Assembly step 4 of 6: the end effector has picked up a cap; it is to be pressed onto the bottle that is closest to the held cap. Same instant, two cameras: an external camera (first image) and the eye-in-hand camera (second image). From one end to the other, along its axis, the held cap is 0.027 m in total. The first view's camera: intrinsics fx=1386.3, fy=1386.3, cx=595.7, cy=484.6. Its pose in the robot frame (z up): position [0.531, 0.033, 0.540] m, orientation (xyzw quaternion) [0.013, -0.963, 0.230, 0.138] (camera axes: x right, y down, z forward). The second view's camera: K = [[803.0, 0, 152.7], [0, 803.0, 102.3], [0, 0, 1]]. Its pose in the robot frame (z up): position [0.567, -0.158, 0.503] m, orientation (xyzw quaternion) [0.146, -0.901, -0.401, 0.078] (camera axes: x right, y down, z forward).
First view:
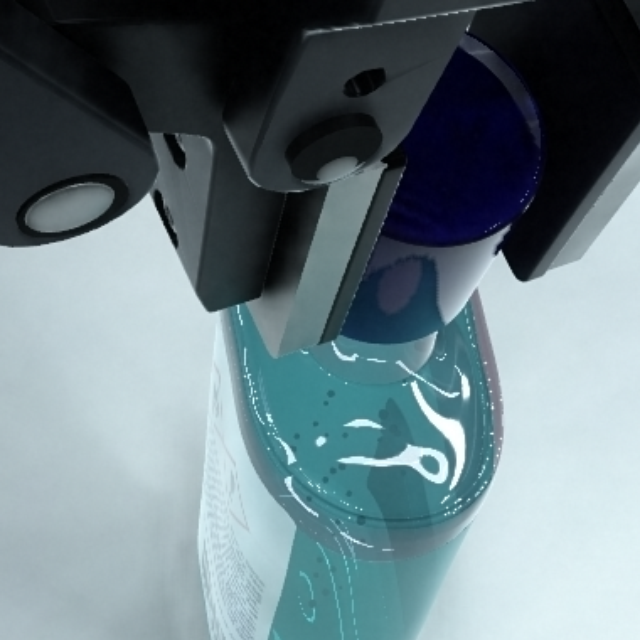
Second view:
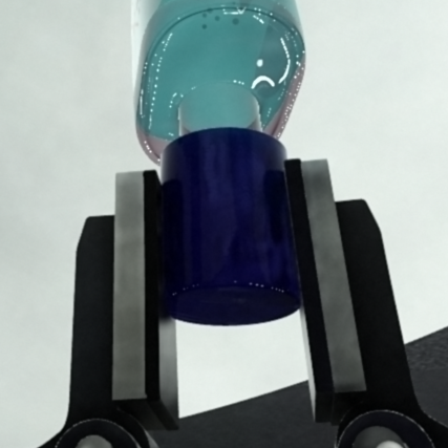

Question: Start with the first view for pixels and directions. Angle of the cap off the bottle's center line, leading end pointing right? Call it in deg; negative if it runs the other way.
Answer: -4

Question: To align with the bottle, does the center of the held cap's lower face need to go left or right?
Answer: Right

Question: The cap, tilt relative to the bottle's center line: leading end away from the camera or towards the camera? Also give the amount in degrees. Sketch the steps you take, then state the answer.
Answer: Leading end at (377, 249)
20 mm back along its center line: (412, 161)
If it were straight, that would be at (406, 126)
The difference has a component of 29.8 px towards the camera
At about 8.11 px/mm, that's 29.8 / 8.11 = 3.7 mm
Its rear end leans asin(3.7 / 20) = 11° that way, so its leading end points away from the camera
So: Away, 11 degrees

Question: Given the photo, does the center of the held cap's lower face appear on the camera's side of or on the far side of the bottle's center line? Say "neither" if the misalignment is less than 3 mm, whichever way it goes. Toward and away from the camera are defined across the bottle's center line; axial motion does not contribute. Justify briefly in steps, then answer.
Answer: The first view: leading end at (377, 249), bottle at (369, 328)
The second view: leading end at (223, 156), bottle at (217, 111)
Let g be the gap along the axis, d the offset away from the first view's camera, and s the offset to the right in the first view
s ≈ -1.2 mm
In the first view it looks 8.5 mm out along the axis: 0.55 g + 0.83 d + 0.01 s = 8.5
In the second view it looks 7.9 mm out along the axis: 0.76 g - 0.53 d + 0.38 s = 7.9
Solving: g = 12.4 mm, d = 2.0 mm
So: neither
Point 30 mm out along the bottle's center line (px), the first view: (410, 161)
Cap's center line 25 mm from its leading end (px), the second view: (229, 296)
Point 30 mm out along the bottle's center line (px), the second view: (232, 250)
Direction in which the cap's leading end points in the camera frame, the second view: [0.01, -0.86, 0.51]
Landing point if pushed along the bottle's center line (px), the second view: (218, 103)
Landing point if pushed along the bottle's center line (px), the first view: (362, 312)

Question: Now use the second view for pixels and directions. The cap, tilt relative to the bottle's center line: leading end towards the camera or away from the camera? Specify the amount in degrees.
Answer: Towards, 11 degrees

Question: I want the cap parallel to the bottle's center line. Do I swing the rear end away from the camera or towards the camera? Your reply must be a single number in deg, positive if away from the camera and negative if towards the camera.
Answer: -11
